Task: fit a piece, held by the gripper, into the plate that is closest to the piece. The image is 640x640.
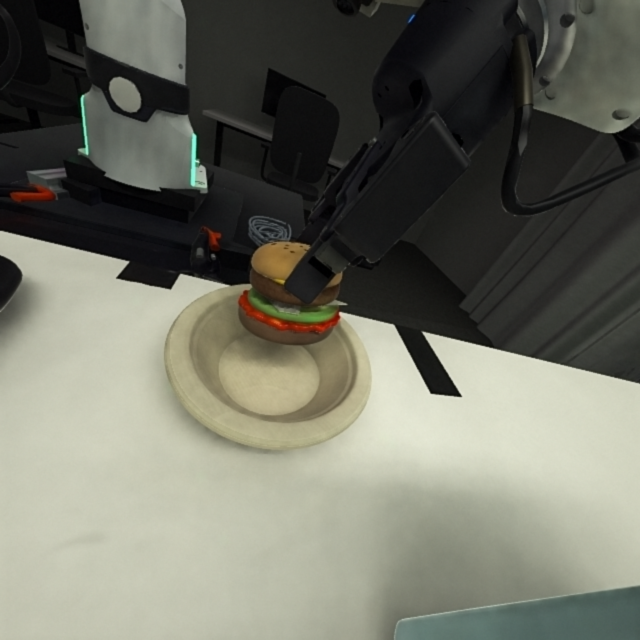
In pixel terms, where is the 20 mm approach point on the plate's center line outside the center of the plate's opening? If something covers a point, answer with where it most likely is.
[288, 324]

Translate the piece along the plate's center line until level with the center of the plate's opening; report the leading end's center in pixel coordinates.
[283, 332]

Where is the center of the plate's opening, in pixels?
[281, 343]

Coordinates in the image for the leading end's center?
[286, 323]

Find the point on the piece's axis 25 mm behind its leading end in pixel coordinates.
[291, 294]

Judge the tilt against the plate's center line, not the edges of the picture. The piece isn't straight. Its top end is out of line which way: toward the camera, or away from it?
away

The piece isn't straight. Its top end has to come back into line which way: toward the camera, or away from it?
toward

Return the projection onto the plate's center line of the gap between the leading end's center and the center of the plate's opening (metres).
0.0098

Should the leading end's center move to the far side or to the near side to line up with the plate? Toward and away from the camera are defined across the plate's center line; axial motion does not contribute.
near side

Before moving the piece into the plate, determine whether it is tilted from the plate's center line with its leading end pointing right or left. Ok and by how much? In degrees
9 degrees right

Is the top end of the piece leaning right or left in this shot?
Left.

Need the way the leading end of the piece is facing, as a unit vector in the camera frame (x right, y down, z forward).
[-0.19, 0.89, 0.41]
